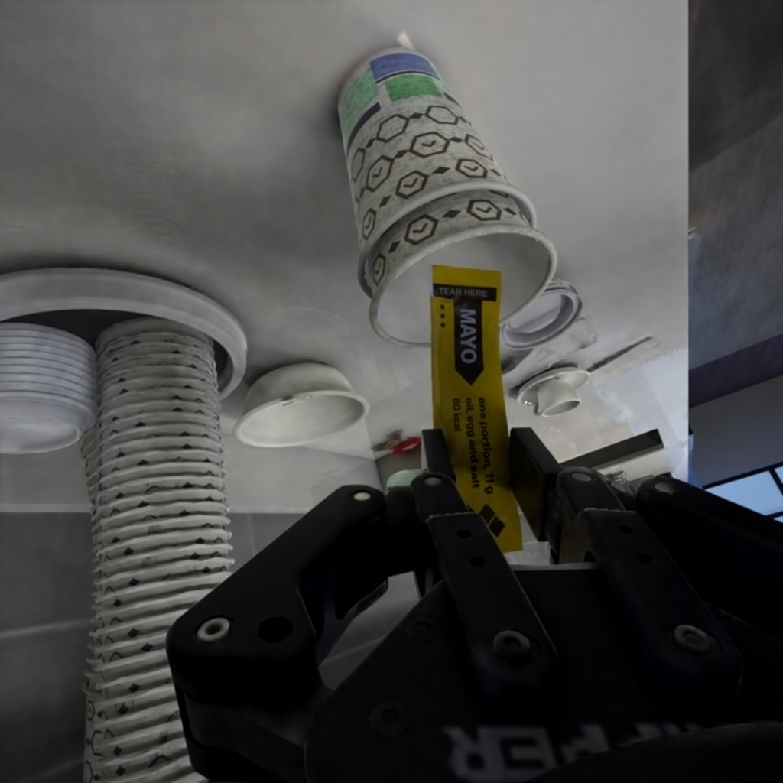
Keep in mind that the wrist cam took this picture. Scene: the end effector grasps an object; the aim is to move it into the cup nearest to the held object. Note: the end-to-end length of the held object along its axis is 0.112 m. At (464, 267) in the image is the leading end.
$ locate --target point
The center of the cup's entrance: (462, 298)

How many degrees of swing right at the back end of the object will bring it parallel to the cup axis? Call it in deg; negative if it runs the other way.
15

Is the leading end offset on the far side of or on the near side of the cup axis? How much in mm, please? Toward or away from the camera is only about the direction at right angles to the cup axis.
32.7 mm to the near side

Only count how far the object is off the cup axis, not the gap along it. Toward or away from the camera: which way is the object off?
Toward the camera

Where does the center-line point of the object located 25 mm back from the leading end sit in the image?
(467, 322)

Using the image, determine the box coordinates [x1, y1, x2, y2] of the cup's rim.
[376, 234, 550, 345]

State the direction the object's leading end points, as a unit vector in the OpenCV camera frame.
[0.00, -0.95, 0.32]

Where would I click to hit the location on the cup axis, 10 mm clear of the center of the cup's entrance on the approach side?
(469, 315)

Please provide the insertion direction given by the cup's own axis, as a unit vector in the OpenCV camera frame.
[-0.25, -0.89, 0.38]

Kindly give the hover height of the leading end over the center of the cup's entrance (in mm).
6.0

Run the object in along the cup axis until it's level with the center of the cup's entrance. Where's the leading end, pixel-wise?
(460, 255)

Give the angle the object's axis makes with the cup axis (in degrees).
15
